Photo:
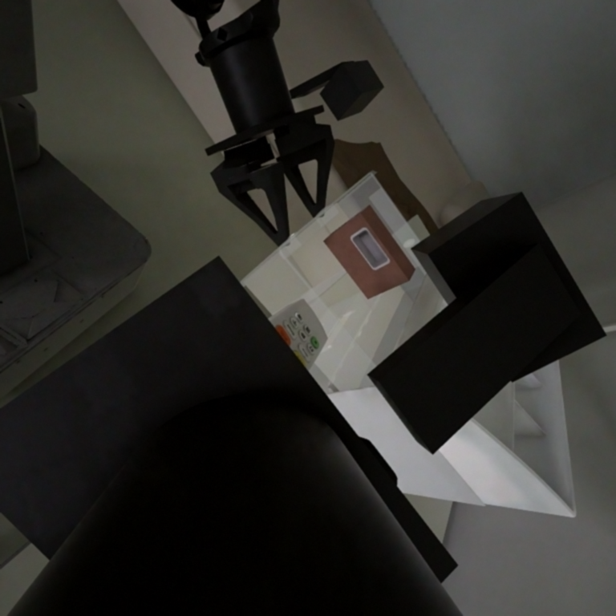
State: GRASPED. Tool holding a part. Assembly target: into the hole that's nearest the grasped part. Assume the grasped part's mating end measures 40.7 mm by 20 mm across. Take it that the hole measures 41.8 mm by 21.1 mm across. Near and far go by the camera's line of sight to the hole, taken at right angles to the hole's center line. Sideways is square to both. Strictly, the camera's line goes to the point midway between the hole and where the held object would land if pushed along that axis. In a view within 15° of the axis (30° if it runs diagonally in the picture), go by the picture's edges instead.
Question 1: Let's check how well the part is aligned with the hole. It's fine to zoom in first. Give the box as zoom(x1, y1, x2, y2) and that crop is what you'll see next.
zoom(240, 210, 430, 400)
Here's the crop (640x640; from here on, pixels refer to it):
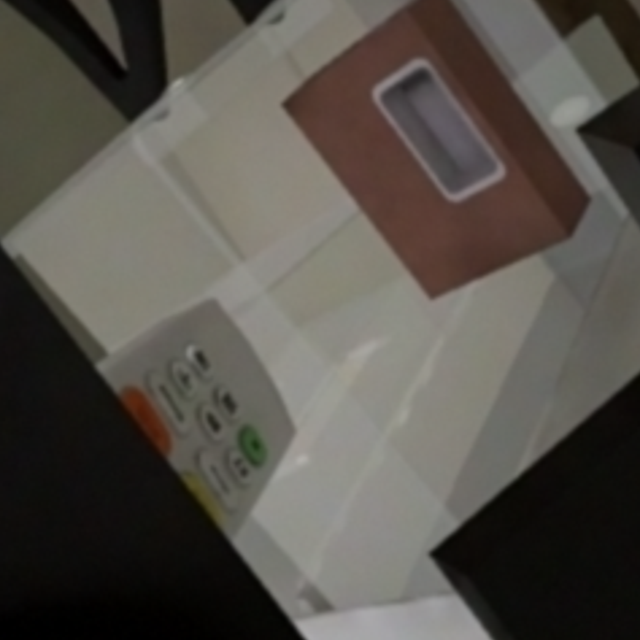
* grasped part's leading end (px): (234, 371)
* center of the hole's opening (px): (437, 132)
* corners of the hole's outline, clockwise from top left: (375, 96), (424, 63), (501, 169), (450, 197)
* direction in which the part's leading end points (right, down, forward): [0.45, -0.46, 0.77]
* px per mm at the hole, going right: 3.1
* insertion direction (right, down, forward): [0.49, -0.57, 0.66]
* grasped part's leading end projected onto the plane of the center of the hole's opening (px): (432, 128)

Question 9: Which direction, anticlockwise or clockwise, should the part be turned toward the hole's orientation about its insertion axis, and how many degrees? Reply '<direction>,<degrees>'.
anticlockwise,6

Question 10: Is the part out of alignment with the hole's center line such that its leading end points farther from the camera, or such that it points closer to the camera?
farther

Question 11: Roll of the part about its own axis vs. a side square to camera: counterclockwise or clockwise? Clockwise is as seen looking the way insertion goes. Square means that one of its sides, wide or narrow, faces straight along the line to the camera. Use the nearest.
clockwise
